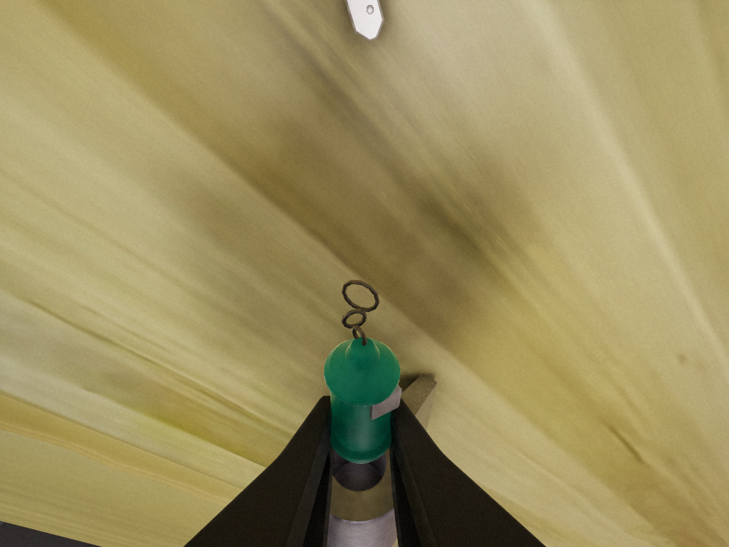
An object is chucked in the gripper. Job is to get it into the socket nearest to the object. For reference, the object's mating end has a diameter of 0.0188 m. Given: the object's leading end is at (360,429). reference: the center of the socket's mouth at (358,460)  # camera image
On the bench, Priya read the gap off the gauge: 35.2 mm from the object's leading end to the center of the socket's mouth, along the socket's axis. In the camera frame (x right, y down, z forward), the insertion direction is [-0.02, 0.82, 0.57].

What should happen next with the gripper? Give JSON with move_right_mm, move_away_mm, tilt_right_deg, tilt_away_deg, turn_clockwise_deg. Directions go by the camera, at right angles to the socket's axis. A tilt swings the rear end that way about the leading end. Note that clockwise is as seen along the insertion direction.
{"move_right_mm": -0.5, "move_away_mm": 8.9, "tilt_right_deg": 0, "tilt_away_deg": 6, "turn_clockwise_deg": 0}
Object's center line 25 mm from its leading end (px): (361,382)
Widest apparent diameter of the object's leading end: 65 px
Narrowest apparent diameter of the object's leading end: 64 px
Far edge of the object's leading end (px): (361,399)
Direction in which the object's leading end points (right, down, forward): [-0.02, 0.76, 0.65]
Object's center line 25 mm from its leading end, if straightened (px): (362,373)
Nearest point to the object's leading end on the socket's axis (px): (359,403)
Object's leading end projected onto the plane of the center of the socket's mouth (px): (359,486)
